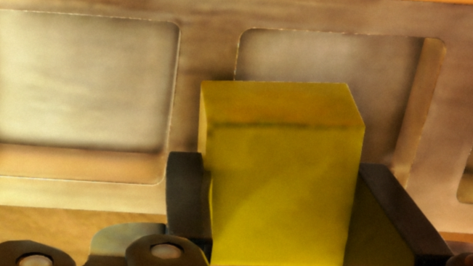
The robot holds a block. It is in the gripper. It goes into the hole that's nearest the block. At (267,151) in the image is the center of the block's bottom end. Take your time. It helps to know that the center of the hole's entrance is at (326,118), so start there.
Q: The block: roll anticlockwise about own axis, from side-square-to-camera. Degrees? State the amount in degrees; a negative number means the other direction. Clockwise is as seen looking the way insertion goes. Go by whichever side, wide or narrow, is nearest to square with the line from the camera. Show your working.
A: Across its leading end, its midline runs from (197,150) to (337,152)
Square to the camera, that would run from (199,167) to (336,135)
So it's rolled about 17° clockwise
So: -17
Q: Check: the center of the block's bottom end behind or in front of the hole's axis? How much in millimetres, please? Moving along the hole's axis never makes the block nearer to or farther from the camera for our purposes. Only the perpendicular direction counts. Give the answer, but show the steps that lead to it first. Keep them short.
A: Leading end at (267,151), hole at (326,118)
Gap along the axis ≈ 2.8 mm
Pushed straight in, it lands at (265,143)
Its miss has a component of 7.9 px away from the viewer
Scale that way ≈ 4.14 px/mm
Offset = 7.9 / 4.14 = 1.9 mm
So: behind, 1.9 mm
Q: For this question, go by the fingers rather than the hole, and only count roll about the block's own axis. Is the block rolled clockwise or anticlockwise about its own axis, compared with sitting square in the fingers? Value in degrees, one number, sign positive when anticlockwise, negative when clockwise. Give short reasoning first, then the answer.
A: Across its leading end, its midline runs from (197,150) to (337,152)
Square in the fingers, that would run from (197,147) to (336,155)
So it's rolled about 3° anticlockwise
So: 3
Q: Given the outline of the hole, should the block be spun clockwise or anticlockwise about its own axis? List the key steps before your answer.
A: Across its leading end, its midline runs from (197,150) to (337,152)
Matched to the hole, that would run from (197,147) to (336,155)
So it's rolled about 3° anticlockwise
So: clockwise
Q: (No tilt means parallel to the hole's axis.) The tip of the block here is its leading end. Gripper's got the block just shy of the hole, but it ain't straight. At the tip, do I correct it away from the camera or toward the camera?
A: Toward
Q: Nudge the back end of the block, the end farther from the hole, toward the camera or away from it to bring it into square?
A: Away from it
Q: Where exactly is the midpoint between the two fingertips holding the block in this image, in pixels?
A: (270,196)
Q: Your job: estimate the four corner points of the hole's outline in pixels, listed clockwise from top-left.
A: (241,25), (447,38), (402,200), (217,189)
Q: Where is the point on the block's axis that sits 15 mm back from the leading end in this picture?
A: (277,195)
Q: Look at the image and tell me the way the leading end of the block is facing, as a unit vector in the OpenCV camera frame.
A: [0.01, -0.47, 0.88]
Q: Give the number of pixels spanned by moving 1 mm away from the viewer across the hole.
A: 4.2
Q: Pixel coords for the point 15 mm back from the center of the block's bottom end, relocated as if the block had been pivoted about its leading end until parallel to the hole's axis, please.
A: (278,196)
